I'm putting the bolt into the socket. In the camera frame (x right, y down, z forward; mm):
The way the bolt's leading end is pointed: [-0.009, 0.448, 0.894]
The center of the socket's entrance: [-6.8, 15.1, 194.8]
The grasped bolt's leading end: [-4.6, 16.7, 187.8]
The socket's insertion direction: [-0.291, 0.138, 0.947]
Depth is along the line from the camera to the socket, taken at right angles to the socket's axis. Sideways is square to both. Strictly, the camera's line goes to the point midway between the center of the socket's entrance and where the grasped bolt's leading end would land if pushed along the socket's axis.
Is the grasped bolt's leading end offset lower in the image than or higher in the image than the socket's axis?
lower
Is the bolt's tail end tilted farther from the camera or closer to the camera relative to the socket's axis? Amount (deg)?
closer, 12°
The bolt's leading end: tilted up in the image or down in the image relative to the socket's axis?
down
